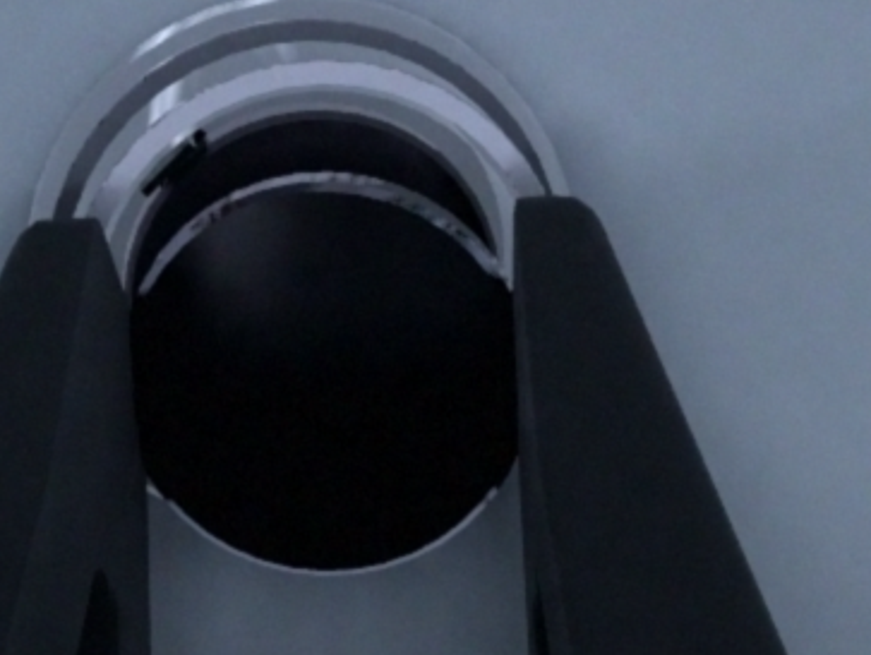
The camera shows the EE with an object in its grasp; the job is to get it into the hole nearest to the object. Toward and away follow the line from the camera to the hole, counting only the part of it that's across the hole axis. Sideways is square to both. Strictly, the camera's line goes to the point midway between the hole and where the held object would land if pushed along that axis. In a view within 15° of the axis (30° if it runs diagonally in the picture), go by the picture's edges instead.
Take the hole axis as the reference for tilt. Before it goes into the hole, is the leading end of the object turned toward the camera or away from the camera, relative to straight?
away
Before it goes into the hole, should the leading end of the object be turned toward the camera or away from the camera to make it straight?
toward
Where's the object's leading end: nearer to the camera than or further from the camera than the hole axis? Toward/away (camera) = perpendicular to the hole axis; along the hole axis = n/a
further
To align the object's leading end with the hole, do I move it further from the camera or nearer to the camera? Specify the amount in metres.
0.0019 m nearer
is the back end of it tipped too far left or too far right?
left
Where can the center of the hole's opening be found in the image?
[320, 309]
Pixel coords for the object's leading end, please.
[327, 365]
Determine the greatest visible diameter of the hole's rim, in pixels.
445
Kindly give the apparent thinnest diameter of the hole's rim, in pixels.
417
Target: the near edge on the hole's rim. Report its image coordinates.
[239, 107]
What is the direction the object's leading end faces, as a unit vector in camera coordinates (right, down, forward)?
[0.03, -0.26, 0.97]
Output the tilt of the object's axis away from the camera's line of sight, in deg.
19
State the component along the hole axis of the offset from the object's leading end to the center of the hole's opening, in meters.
0.0027
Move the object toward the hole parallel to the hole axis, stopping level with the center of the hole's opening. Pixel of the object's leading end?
[320, 346]
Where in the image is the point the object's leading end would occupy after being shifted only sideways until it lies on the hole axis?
[327, 326]
